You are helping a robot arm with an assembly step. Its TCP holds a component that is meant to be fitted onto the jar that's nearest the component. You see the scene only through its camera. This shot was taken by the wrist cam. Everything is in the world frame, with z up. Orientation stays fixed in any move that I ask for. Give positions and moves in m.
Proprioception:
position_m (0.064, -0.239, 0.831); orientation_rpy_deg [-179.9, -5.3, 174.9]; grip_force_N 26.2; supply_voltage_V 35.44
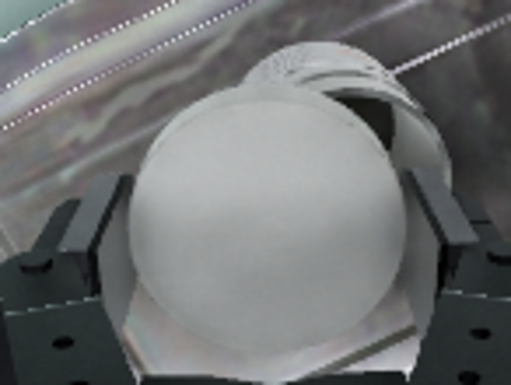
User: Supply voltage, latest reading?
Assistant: 35.44 V
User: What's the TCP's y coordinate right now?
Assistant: -0.239
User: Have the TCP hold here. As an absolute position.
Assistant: (0.064, -0.239, 0.831)
